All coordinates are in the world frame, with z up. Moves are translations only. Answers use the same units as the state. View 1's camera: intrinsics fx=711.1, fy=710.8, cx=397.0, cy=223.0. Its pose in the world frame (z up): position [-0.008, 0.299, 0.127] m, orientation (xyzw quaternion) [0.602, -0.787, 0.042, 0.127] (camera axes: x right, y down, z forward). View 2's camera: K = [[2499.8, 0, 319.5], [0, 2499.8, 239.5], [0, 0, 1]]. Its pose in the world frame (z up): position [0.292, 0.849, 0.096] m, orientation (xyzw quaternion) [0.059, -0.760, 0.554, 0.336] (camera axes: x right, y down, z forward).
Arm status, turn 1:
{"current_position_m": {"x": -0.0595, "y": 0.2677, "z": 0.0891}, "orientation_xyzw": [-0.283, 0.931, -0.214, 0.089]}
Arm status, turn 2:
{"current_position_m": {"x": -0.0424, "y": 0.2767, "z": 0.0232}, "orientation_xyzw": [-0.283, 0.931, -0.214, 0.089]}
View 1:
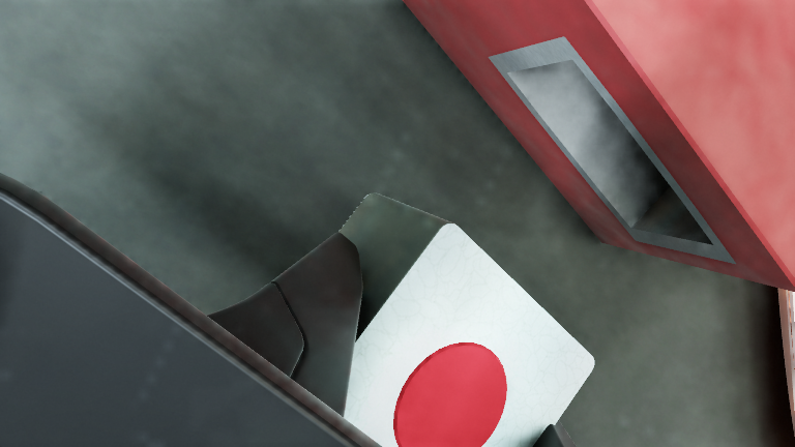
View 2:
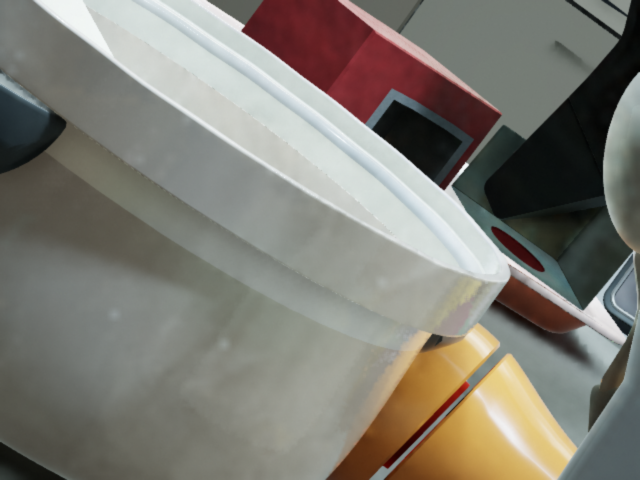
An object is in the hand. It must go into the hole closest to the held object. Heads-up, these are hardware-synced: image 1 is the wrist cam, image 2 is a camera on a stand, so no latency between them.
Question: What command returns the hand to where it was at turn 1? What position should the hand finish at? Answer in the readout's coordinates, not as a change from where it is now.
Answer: {"x": -0.0595, "y": 0.2677, "z": 0.0891}

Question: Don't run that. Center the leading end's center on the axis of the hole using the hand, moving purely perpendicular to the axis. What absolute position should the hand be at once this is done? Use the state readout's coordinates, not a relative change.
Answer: {"x": -0.0463, "y": 0.2746, "z": 0.0130}

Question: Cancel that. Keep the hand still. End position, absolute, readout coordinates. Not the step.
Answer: {"x": -0.0424, "y": 0.2767, "z": 0.0232}
